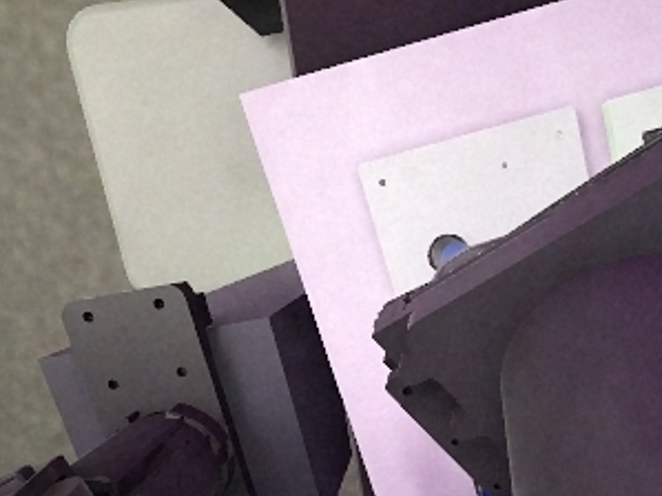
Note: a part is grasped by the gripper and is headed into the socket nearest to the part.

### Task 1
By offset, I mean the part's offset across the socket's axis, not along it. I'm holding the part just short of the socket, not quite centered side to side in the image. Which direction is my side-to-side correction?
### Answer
Leftward.
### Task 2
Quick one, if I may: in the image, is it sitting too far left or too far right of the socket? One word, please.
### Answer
right
